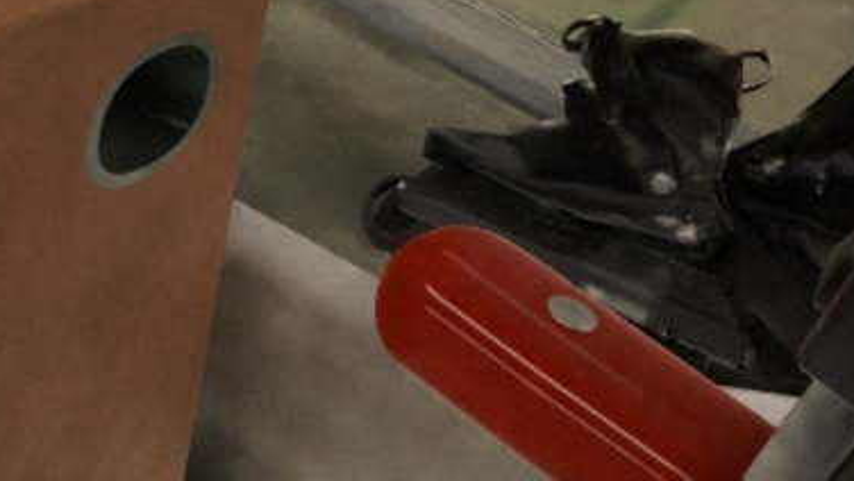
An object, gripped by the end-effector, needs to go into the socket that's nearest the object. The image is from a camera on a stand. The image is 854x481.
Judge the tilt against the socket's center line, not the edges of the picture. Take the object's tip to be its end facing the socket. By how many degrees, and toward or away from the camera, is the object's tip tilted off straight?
3.1 degrees, away from the camera.
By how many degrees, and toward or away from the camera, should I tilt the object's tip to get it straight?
3.1 degrees, toward the camera.
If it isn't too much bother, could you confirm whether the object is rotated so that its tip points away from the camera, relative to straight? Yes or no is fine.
Yes
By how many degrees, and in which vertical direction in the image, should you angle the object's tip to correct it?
11.5° down
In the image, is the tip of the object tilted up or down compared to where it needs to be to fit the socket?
up
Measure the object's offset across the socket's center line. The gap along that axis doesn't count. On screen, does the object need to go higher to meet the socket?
Yes
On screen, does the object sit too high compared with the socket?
No
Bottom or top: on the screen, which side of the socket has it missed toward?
bottom
